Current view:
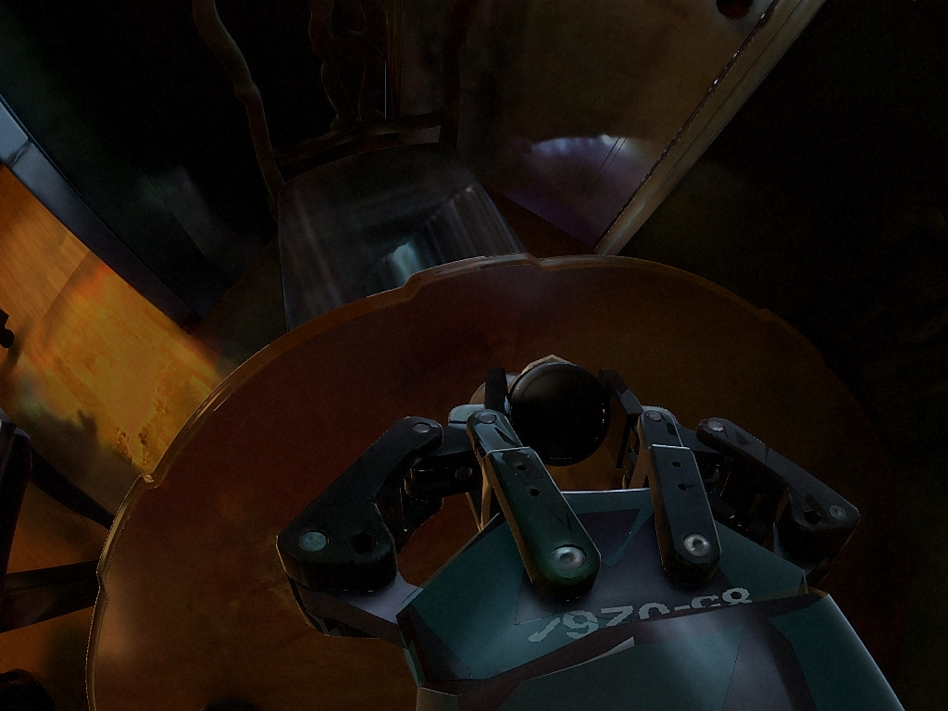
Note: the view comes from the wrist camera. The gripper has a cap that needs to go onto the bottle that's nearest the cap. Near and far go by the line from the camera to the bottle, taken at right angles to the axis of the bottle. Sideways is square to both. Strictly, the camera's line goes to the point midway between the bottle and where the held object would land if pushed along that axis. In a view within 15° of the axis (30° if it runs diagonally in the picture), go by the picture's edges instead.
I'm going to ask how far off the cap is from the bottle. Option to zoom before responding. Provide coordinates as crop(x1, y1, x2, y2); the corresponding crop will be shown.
crop(400, 320, 650, 570)
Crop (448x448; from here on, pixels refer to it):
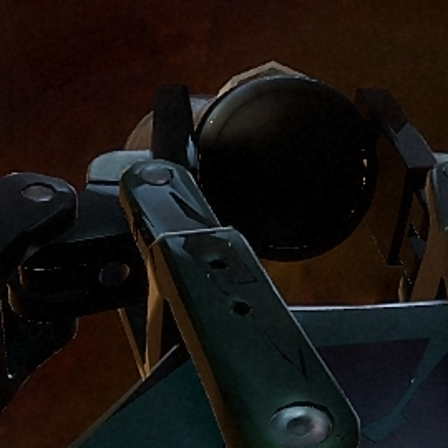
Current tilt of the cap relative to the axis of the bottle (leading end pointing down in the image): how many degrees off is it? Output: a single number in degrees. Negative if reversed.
-9
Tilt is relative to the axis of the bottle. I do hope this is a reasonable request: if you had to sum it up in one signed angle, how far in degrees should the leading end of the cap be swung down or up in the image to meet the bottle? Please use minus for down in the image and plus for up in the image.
-9°
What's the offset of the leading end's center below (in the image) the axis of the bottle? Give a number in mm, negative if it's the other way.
7.8
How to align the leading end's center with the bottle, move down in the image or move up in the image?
Up
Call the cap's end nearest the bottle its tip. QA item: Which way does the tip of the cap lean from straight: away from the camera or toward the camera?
The tip leans 14° away from the camera.
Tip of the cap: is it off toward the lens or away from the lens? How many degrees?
Away from the lens, 14°
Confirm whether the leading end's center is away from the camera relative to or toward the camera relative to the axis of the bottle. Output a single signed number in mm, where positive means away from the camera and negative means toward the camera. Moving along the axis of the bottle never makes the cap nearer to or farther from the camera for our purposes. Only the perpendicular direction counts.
-17.9
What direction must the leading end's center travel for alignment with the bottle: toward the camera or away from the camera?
Away
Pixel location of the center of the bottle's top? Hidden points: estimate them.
(276, 118)
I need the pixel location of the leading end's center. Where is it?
(272, 161)
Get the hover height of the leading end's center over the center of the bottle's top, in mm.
28.4 mm
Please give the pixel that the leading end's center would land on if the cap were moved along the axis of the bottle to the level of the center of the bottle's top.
(234, 181)
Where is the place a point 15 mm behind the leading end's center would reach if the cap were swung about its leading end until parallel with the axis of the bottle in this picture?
(297, 147)
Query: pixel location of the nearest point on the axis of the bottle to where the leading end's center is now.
(318, 89)
